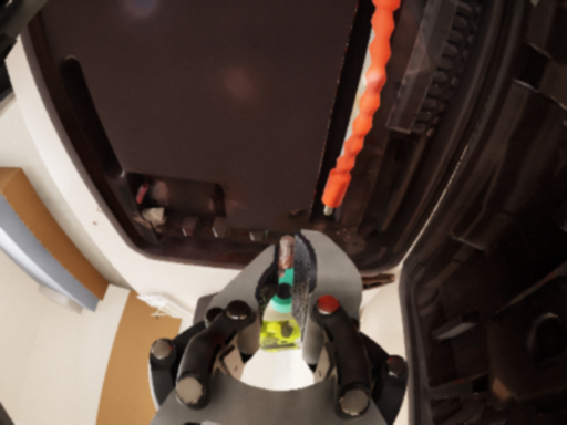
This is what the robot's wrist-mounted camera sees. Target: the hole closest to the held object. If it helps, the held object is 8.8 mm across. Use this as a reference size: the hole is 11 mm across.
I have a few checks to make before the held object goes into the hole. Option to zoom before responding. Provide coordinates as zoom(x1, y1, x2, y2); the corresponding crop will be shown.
zoom(220, 210, 340, 330)
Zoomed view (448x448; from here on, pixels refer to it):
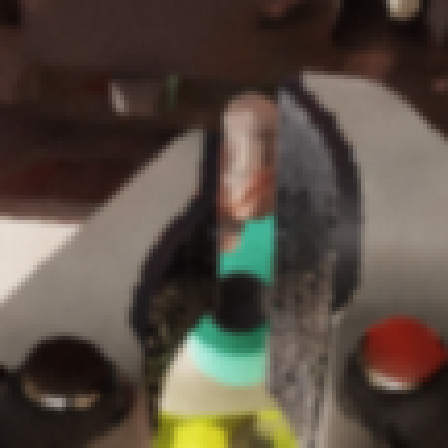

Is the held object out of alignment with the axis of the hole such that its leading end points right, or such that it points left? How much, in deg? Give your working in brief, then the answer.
Leading end at x=250, y=200
20 mm back along its center line: x=252, y=111
If it were straight, that would be at x=251, y=124
The difference has a component of 1.3 px right
At about 7.6 px/mm, that's 1.3 / 7.6 = 0.2 mm
Its rear end leans asin(0.2 / 20) = 1° that way, so its leading end points left
So: left, 1 degree

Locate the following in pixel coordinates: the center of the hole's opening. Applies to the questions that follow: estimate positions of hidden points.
x=239, y=301

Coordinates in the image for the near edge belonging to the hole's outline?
x=239, y=330

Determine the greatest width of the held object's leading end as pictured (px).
61 px

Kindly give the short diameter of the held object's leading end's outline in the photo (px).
48 px

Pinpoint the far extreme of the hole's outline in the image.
x=238, y=273

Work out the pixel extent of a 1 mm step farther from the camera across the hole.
5.0

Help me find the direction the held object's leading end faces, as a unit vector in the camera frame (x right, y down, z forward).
[0.00, 0.75, 0.66]

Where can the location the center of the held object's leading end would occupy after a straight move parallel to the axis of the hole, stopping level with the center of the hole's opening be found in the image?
x=250, y=293

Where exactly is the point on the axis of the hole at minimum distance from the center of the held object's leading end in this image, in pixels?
x=237, y=210
